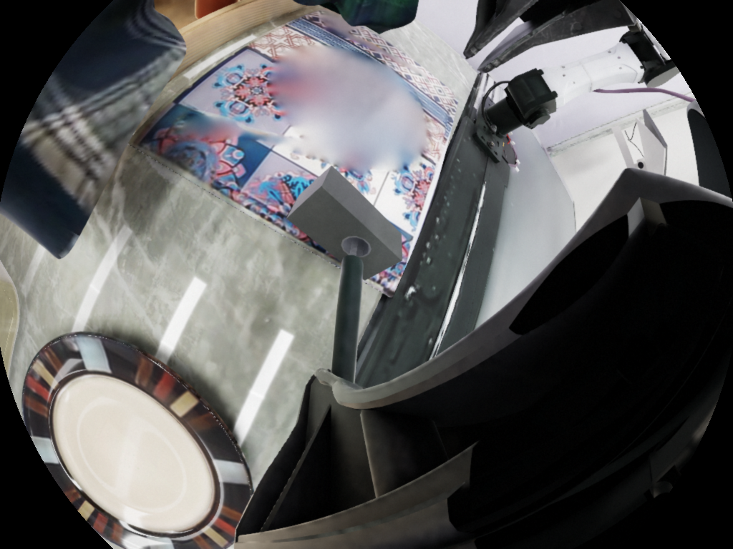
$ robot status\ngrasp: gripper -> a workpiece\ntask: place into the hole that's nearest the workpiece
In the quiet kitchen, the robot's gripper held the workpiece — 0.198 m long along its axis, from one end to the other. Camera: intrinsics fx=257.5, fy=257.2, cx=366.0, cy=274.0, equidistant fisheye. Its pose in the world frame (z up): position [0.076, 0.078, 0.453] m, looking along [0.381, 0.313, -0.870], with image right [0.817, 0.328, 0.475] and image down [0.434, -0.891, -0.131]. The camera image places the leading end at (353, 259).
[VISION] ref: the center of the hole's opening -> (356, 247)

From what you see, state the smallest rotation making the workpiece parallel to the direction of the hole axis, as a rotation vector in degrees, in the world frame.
[8, 1, 1]
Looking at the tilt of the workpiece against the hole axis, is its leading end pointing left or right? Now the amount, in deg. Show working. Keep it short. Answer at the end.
Leading end at (353, 259)
50 mm back along its center line: (347, 324)
If it were straight, that would be at (341, 331)
The difference has a component of 4.2 px right
At about 2.1 px/mm, that's 4.2 / 2.1 = 2.0 mm
Its back end leans asin(2.0 / 50) = 2° that way, so its leading end points left
Answer: 2° left
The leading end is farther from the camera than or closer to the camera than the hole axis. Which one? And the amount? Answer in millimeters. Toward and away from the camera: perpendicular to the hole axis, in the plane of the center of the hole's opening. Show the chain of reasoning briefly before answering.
Leading end at (353, 259), hole at (356, 247)
Gap along the axis ≈ 12.2 mm
Pushed straight in, it lands at (355, 246)
Its miss has a component of 0.6 px closer to the camera
Scale that way ≈ 1.16 px/mm
Offset = 0.6 / 1.16 = 0.5 mm
Answer: 0.5 mm closer
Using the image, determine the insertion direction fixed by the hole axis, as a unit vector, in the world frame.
[0.00, 0.89, -0.45]
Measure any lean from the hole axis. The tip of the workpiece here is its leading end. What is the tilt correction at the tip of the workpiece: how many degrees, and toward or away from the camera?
8° toward the camera
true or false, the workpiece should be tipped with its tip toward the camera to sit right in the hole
true
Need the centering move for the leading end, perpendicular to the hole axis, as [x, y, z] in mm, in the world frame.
[0.8, -0.1, -0.1]
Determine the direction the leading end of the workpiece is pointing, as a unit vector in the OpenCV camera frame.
[0.02, -0.65, 0.76]
